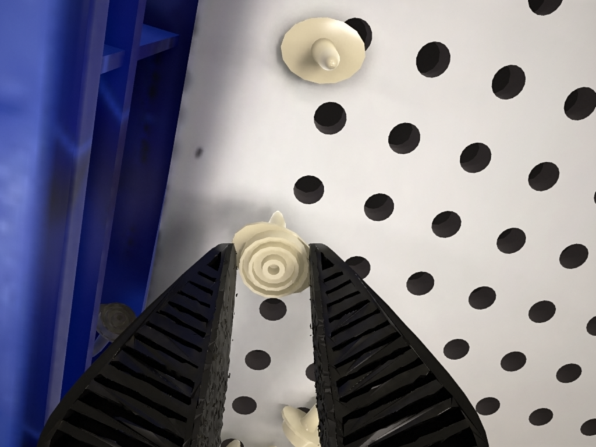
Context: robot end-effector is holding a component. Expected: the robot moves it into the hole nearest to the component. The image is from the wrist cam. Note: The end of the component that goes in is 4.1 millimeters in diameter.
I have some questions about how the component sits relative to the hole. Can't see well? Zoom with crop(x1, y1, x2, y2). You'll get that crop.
crop(180, 100, 350, 270)
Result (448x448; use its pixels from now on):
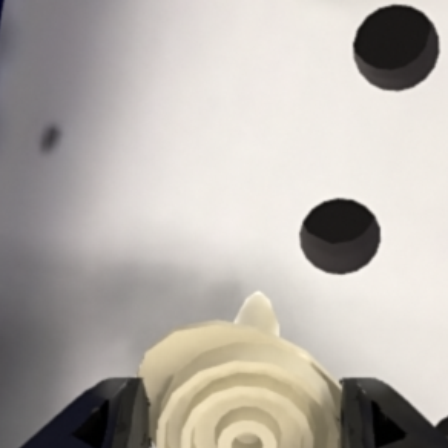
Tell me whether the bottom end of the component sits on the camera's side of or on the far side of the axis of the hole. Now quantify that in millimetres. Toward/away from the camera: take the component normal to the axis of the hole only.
Far side, 3.2 mm
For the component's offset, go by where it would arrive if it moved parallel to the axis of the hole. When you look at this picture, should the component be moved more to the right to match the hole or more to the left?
right
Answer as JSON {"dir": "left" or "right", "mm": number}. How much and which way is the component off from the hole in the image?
{"dir": "left", "mm": 10.1}
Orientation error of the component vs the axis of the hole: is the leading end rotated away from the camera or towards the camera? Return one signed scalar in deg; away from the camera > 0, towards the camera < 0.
1.3
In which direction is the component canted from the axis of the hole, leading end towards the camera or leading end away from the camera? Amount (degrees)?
Away, 1.3°
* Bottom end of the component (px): (258, 290)
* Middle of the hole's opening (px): (340, 236)
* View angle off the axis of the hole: 20.7°
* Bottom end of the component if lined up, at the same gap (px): (343, 263)
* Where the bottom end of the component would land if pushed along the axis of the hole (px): (260, 262)
